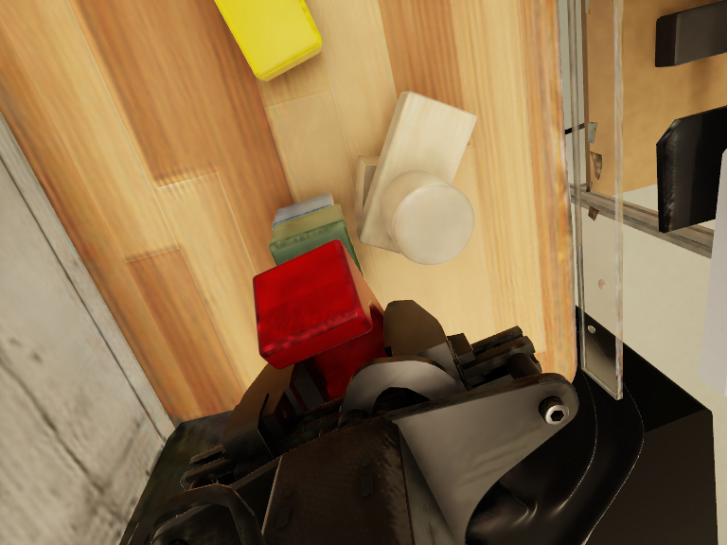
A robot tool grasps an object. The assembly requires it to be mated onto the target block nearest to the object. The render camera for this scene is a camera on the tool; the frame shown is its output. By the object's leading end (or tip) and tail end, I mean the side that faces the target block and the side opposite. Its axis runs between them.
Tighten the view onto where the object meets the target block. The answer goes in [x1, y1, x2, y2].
[140, 120, 480, 460]
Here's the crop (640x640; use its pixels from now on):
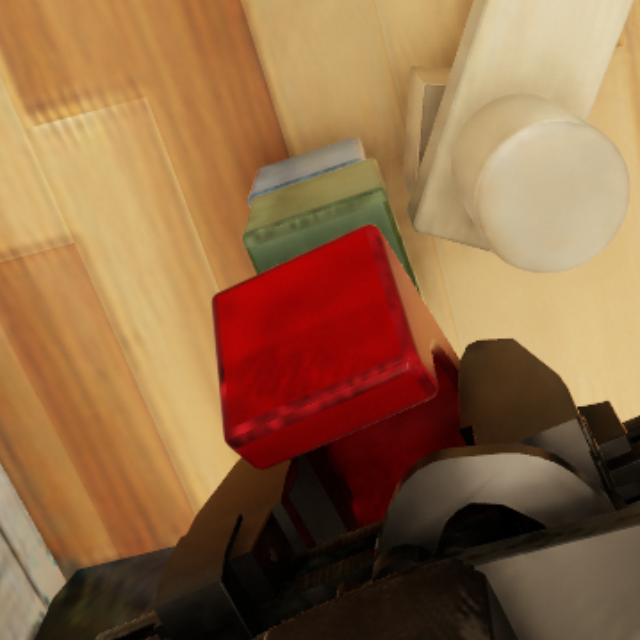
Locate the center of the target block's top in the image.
(363, 344)
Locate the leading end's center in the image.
(364, 351)
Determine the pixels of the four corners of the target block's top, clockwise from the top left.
(238, 239), (384, 188), (473, 434), (345, 478)
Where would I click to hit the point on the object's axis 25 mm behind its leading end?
(392, 467)
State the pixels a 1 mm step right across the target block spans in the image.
4.8
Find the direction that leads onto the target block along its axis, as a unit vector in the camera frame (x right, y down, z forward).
[-0.11, -0.38, 0.92]
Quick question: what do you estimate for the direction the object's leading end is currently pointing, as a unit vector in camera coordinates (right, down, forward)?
[-0.24, -0.71, 0.66]
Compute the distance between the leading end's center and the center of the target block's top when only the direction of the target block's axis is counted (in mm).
17.2 mm
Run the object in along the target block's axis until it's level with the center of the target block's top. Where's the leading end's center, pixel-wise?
(360, 313)
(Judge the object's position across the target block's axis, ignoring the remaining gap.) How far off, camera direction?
7.0 mm too close to the camera.
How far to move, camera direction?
7.0 mm away from the camera.
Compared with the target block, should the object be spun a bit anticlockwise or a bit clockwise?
clockwise
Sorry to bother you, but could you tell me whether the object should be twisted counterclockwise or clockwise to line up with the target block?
Clockwise
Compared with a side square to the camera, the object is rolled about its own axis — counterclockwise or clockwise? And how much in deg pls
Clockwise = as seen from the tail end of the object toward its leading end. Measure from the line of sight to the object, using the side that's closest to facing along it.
counterclockwise, 15.3 deg
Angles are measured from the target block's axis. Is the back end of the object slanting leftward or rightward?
It slants rightward.
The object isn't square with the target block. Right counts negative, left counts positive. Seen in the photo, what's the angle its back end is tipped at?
-6.5°
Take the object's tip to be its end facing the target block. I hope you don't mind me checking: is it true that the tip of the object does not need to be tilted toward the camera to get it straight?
Yes
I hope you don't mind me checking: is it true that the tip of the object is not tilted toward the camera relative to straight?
No
